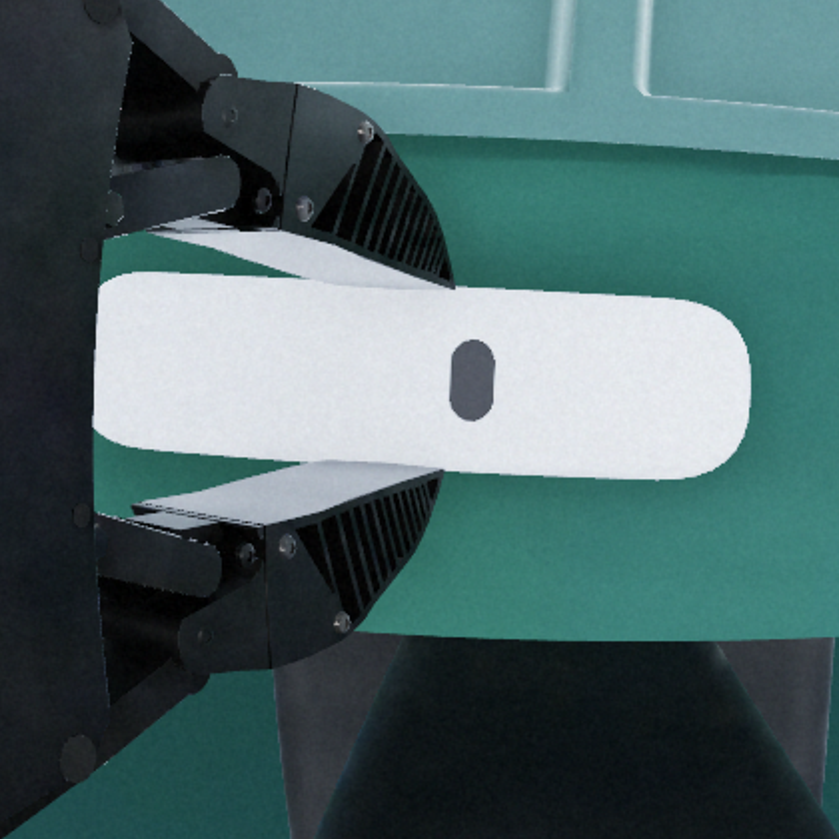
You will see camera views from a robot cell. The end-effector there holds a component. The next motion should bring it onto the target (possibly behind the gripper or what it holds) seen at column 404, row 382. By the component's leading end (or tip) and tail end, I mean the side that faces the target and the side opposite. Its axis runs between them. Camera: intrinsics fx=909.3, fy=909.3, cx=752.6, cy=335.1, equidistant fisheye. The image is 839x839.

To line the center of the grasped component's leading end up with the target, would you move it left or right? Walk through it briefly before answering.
Leading end at [391, 375], target at [404, 382]
Gap along the axis ≈ 2.2 mm
Pushed straight on, it lands at [393, 375]
Its miss has a component of 10.9 px left
Scale that way ≈ 4.5 px/mm
Offset = 10.9 / 4.5 = 2.4 mm
Final answer: right
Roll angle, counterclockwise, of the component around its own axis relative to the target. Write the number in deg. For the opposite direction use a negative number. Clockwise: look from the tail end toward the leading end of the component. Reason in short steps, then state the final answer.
Across its leading end, its midline runs from [389, 466] to [397, 284]
Matched to the target, that would run from [389, 466] to [396, 284]
So it's rolled about 0°
Final answer: 0
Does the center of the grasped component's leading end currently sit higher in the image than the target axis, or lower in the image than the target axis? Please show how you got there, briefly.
Leading end at [391, 375], target at [404, 382]
Gap along the axis ≈ 2.2 mm
Pushed straight on, it lands at [393, 375]
Its miss has a component of 6.8 px toward the top of the picture
Scale that way ≈ 4.67 px/mm
Offset = 6.8 / 4.67 = 1.5 mm
Final answer: higher
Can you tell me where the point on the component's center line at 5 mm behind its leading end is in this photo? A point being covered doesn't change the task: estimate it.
[387, 375]
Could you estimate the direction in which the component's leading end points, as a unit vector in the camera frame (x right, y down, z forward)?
[-0.21, 0.03, 0.98]
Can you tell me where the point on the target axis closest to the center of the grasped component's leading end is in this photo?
[403, 382]
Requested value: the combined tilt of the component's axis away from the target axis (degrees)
2
